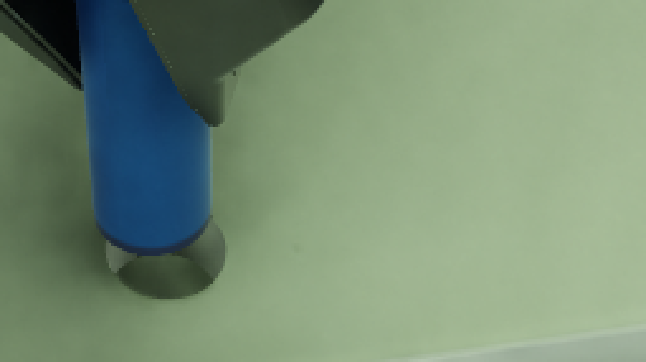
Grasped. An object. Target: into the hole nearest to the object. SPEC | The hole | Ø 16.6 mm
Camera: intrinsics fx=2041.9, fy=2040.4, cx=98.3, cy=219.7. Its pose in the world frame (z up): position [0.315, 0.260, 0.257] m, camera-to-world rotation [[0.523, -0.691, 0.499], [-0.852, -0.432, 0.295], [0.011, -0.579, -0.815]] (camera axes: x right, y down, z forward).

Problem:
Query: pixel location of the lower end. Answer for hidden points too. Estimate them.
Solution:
[152, 210]
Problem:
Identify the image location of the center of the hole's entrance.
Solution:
[166, 248]
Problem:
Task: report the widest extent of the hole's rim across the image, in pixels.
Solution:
119 px
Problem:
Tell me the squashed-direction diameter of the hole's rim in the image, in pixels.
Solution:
98 px
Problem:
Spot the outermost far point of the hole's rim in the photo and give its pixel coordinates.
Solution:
[169, 199]
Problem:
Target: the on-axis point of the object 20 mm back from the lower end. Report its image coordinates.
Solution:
[147, 113]
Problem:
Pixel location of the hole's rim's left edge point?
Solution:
[106, 244]
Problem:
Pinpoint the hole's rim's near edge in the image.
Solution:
[163, 298]
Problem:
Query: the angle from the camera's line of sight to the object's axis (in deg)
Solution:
38 deg
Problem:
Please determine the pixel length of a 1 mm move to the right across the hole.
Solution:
7.1
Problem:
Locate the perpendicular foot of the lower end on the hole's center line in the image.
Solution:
[169, 200]
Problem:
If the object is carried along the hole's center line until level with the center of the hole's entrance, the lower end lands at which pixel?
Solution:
[149, 258]
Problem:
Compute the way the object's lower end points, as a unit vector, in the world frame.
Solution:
[-0.01, -0.08, -1.00]
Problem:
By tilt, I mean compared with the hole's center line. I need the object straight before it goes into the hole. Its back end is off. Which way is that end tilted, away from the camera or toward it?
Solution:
Away from the camera.
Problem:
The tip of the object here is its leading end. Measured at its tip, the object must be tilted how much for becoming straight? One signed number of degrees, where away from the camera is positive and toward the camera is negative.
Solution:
+3°
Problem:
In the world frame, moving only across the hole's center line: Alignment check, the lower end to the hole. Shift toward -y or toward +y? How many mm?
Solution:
-y, 1 mm
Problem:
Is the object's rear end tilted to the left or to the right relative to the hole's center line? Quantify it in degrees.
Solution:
left, 4 deg
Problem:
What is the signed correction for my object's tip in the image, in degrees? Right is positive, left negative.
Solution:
-4°
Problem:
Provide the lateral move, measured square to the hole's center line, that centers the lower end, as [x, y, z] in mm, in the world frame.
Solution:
[2.8, -1.0, 0.0]
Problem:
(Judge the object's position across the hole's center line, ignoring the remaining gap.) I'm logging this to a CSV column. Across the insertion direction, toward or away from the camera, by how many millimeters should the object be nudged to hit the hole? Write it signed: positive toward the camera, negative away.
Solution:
-2
